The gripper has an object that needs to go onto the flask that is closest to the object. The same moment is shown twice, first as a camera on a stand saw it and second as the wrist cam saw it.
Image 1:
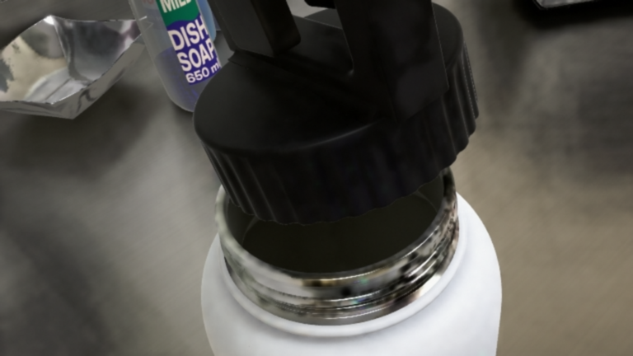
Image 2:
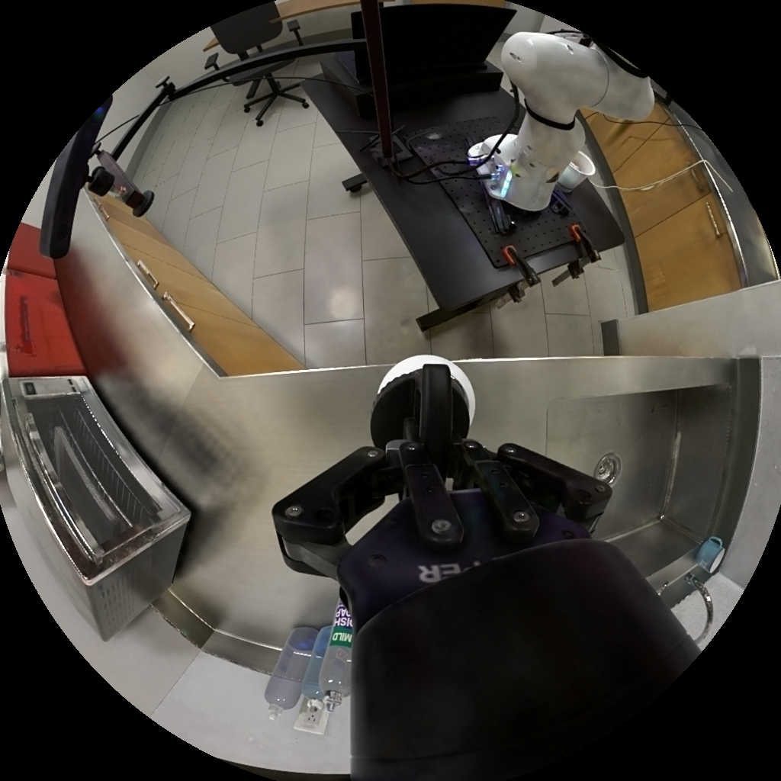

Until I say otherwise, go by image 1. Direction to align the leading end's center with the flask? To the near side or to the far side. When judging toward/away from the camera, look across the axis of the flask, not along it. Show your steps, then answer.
Leading end at [345, 134], flask at [331, 185]
Gap along the axis ≈ 8.2 mm
Pushed straight on, it lands at [349, 158]
Its miss has a component of 23.4 px to the far side
Scale that way ≈ 2.43 px/mm
Offset = 23.4 / 2.43 = 9.6 mm
Answer: near side

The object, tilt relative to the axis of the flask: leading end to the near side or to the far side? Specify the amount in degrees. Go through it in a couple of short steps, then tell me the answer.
If it were straight, the object would be seen about 53° from end-on
It's seen about 57° from end-on
Its rear end leans 57 - 53 = 4° to the far side, so its leading end points to the near side
Answer: 4 degrees to the near side

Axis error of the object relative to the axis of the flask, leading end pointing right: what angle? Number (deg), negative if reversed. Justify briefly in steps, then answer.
Leading end at [345, 134]
30 mm back along its center line: [306, 34]
If it were straight, that would be at [331, 31]
The difference has a component of 25.3 px left
At about 4.33 px/mm, that's 25.3 / 4.33 = 5.8 mm
Its rear end leans asin(5.8 / 30) = 11° that way, so its leading end points right
Answer: 11

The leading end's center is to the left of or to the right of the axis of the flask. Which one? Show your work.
Leading end at [345, 134], flask at [331, 185]
Gap along the axis ≈ 8.2 mm
Pushed straight on, it lands at [349, 158]
Its miss has a component of 21.6 px right
Scale that way ≈ 3.74 px/mm
Offset = 21.6 / 3.74 = 5.8 mm
Answer: right

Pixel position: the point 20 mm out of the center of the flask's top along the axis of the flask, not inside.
[320, 123]

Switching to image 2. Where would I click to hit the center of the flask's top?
[429, 409]

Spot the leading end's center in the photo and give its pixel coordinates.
[417, 417]

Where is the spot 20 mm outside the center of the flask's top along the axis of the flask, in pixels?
[432, 413]

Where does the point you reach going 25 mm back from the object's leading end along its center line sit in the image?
[423, 428]

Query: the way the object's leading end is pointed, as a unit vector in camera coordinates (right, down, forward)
[-0.07, -0.21, 0.98]

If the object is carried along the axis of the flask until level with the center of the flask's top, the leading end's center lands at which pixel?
[416, 416]

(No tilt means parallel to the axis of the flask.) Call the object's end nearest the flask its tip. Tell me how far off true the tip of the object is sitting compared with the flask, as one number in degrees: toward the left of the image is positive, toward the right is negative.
7°

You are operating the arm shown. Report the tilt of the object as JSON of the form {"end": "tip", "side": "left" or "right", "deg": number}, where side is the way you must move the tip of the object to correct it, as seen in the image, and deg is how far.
{"end": "tip", "side": "right", "deg": 7}

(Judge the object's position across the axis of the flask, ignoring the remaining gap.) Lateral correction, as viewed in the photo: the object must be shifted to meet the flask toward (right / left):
Right
